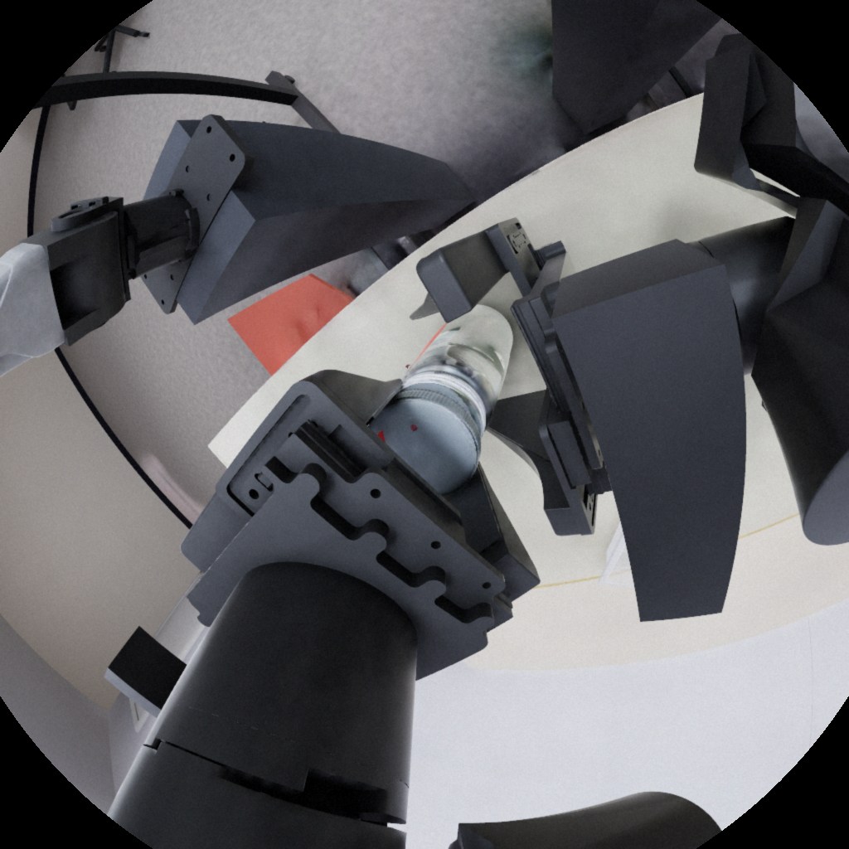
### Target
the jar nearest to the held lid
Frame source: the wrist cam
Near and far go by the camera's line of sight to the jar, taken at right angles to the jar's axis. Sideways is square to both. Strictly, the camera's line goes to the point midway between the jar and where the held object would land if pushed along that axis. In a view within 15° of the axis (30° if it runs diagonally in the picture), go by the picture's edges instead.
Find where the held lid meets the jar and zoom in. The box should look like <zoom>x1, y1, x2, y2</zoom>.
<zoom>360, 360, 530, 530</zoom>
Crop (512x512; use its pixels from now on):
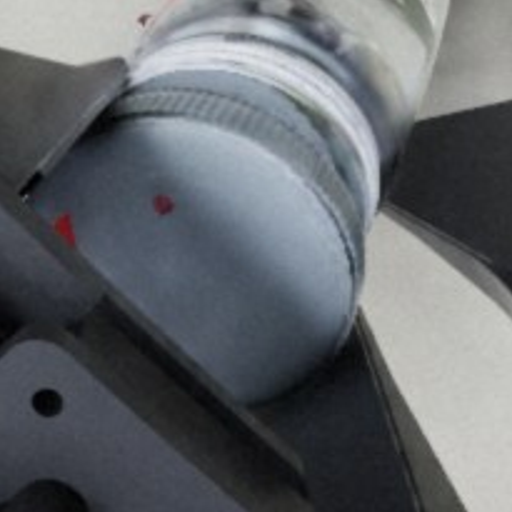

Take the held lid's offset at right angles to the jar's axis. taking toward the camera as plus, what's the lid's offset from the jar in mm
-6.2 mm

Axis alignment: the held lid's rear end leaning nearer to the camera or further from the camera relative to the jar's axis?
nearer

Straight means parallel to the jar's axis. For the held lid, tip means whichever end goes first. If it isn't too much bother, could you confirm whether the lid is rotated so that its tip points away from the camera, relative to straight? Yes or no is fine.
Yes

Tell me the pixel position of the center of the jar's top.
(225, 191)

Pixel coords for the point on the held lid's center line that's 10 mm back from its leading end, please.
(179, 276)

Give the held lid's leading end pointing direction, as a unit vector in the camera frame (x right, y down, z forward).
[0.27, -0.45, 0.85]

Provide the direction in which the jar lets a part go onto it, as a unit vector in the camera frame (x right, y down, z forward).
[0.32, -0.58, 0.75]

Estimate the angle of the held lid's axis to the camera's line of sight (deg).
34

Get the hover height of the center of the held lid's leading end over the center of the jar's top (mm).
6.7

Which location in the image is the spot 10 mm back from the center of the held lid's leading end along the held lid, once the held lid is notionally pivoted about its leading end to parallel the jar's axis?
(176, 284)

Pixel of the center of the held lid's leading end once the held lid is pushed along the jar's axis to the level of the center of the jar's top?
(211, 217)

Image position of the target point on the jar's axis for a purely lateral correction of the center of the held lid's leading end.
(212, 217)
